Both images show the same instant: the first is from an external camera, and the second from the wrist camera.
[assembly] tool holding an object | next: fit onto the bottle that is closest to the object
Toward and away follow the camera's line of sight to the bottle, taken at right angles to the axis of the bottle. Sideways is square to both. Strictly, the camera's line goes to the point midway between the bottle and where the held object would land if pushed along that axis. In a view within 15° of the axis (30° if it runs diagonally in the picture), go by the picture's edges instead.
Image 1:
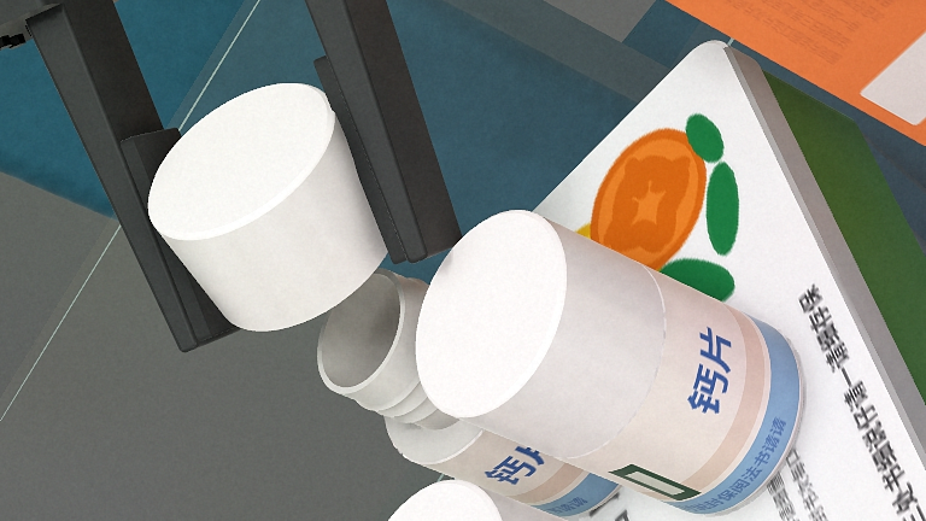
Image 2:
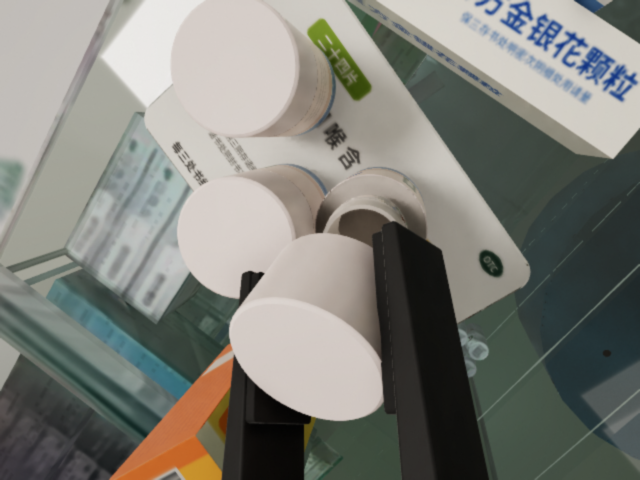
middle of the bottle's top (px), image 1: [360, 330]
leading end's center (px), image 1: [309, 252]
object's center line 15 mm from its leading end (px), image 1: [269, 199]
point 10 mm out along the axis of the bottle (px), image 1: [321, 313]
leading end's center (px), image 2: [340, 293]
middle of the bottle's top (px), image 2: [362, 246]
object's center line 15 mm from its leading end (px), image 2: [320, 331]
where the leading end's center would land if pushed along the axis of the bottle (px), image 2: [349, 274]
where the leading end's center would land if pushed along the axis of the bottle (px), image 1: [381, 284]

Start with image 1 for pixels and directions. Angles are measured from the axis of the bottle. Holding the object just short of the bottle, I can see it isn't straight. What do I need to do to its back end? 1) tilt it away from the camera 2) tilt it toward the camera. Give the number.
1

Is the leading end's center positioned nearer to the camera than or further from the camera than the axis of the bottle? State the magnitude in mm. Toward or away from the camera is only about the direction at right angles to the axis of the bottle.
nearer, 1 mm

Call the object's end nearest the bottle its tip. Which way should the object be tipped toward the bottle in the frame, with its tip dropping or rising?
rising

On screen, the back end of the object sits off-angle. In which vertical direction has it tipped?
Up

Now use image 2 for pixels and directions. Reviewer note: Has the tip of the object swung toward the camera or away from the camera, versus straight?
The tip has swung 25° toward the camera.

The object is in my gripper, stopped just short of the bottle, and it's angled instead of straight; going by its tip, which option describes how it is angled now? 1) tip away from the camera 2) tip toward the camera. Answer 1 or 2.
2

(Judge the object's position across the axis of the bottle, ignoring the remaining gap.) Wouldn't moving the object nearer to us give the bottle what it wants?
Yes

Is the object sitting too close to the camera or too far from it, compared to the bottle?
Too far
